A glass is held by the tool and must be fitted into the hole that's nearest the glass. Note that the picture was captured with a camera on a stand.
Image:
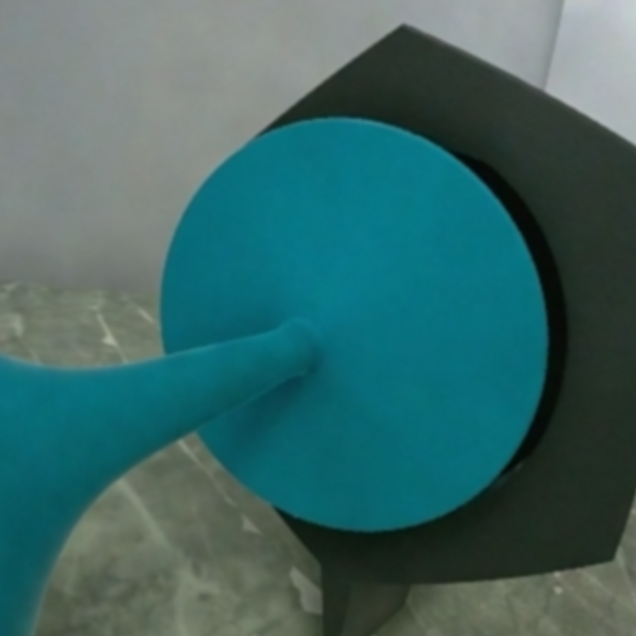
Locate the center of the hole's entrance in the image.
[360, 329]
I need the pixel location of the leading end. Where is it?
[321, 338]
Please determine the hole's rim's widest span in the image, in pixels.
390 px
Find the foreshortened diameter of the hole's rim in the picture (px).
330 px
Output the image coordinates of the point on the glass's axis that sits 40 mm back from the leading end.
[151, 405]
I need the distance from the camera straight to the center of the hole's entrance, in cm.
8.8 cm
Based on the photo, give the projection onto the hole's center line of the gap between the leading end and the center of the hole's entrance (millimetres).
10.3 mm
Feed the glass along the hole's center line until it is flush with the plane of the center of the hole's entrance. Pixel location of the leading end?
[356, 333]
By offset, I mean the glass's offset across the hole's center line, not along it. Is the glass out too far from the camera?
Yes
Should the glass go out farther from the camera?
No
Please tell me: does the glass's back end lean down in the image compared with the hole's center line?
yes
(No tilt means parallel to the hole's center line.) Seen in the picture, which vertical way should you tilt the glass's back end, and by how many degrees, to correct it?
Up, 8°
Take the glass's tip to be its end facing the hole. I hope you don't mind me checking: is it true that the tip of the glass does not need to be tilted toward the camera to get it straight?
No
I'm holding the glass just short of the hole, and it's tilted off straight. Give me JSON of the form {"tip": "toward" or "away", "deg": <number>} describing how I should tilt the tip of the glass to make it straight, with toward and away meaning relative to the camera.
{"tip": "toward", "deg": 14}
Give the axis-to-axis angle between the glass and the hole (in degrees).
16°
